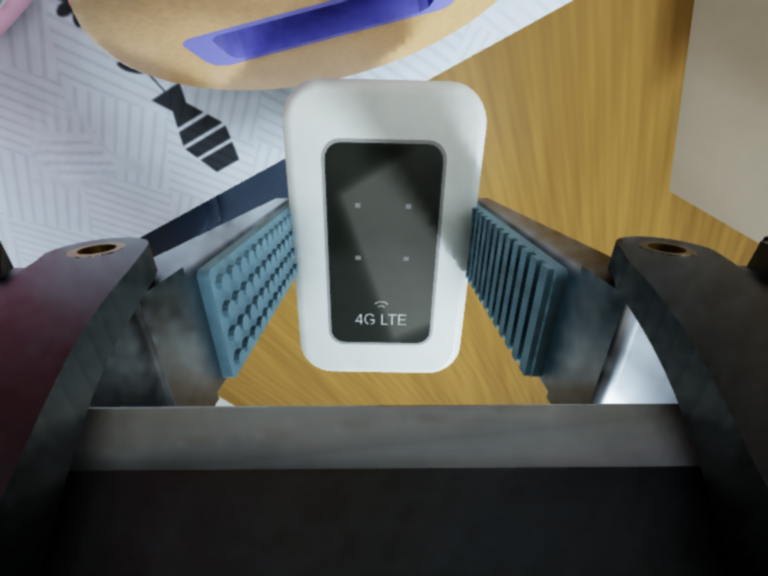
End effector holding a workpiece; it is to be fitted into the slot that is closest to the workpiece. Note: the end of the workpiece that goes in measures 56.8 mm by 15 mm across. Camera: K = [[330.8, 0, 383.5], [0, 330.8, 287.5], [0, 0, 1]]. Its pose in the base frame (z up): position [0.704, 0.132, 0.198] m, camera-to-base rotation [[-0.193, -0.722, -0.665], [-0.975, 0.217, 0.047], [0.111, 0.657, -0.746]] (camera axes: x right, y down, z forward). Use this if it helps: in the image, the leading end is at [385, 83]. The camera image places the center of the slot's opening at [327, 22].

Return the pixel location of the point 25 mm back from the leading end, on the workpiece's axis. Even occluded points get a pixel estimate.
[383, 177]
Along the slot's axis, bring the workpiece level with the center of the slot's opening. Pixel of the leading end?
[370, 8]
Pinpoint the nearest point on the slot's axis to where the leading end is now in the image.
[344, 94]
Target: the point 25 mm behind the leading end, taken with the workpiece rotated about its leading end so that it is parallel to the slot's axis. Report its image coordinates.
[403, 175]
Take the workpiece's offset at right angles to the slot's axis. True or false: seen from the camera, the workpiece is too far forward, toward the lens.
True
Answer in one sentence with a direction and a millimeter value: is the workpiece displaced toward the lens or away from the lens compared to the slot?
It is displaced 1.5 mm toward the lens.
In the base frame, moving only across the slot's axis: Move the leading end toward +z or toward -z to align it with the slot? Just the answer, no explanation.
-z
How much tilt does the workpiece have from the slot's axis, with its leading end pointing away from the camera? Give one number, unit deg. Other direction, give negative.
-2
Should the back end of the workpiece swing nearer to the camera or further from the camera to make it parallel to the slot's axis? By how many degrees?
2° nearer
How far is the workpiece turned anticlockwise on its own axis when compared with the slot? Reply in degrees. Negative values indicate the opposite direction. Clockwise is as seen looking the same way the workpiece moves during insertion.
2
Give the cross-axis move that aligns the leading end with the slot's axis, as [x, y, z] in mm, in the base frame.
[-0.7, 11.9, -1.6]
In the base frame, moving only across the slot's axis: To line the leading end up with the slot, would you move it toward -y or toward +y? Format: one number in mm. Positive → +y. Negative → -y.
11.9
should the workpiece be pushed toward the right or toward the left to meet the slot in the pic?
toward the left
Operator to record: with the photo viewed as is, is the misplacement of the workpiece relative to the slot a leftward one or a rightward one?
Rightward
